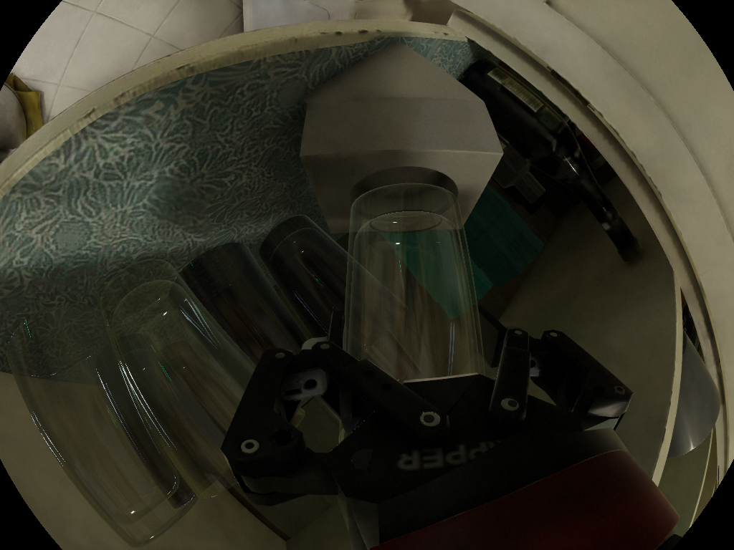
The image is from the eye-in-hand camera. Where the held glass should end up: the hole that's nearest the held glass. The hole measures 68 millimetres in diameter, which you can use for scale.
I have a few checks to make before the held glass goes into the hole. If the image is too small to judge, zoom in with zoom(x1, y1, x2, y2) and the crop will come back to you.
zoom(230, 130, 570, 470)
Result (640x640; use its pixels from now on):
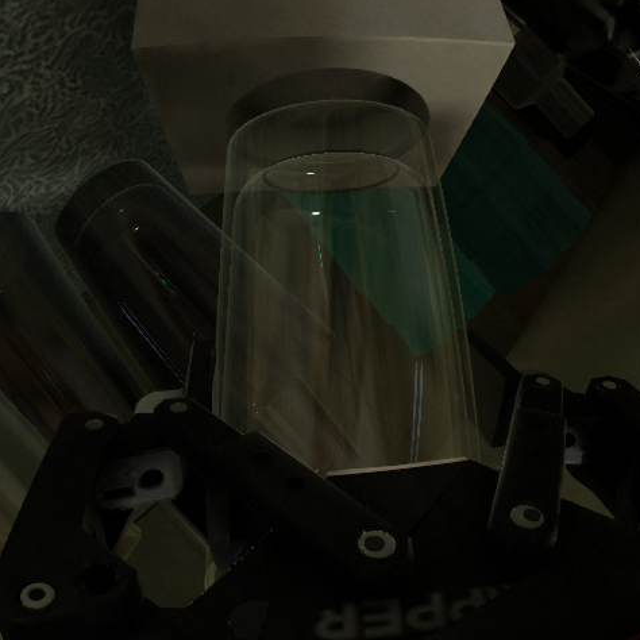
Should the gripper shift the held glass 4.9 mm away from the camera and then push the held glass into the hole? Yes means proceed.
No. Swing the held glass's rear end 8.9° towards the camera, pivoting on its leading end. Then make that move, and guide it straight in.
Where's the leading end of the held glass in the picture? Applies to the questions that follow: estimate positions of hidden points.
(328, 137)
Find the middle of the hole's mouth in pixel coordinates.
(327, 130)
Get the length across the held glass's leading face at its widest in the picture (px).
192 px
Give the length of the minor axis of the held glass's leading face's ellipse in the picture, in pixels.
70 px
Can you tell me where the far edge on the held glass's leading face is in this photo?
(330, 166)
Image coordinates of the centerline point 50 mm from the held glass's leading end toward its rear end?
(338, 295)
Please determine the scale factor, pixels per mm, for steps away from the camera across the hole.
1.5
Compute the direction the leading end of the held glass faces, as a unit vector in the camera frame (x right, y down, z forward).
[-0.04, -0.99, 0.12]
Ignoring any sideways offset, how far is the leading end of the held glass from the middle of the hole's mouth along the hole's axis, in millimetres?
5.3 mm
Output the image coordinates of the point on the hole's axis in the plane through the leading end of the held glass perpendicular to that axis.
(328, 144)
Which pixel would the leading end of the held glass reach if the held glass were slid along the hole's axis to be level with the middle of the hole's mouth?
(326, 123)
